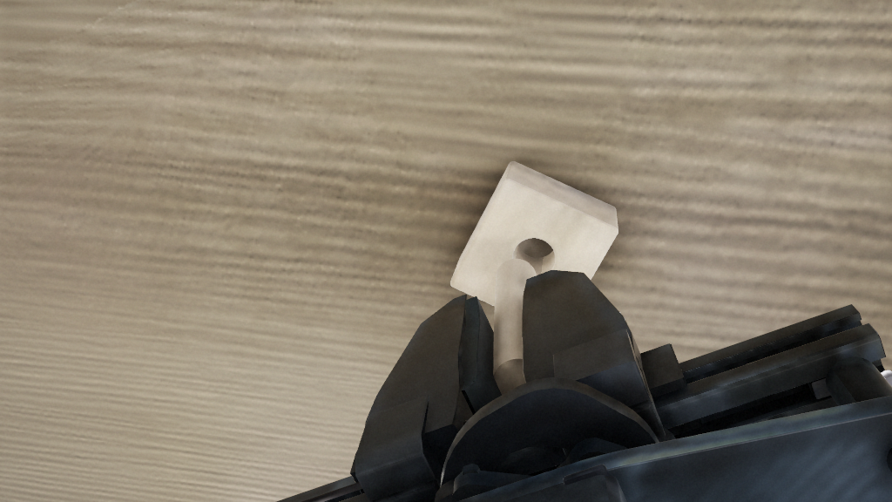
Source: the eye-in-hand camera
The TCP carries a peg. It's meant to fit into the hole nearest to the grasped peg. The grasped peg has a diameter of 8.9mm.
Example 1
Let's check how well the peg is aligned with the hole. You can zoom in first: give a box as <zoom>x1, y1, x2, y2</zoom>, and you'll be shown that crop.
<zoom>420, 200, 570, 350</zoom>
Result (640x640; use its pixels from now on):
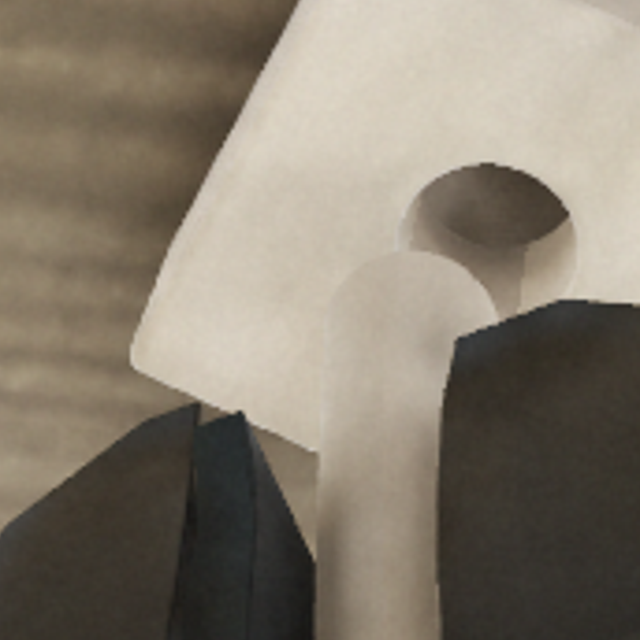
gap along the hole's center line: 11.8 mm
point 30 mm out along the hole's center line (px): (451, 475)
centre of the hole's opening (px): (487, 252)
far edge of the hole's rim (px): (471, 334)
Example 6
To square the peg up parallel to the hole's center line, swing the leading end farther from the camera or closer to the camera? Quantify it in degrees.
0.2 degrees farther
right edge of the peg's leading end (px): (496, 339)
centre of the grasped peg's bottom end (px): (410, 326)
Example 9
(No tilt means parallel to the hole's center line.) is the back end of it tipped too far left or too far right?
right
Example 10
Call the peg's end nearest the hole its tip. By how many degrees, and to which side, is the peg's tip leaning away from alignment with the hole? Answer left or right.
4.9 degrees, left
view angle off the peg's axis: 22.6 degrees
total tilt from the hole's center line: 4.9 degrees
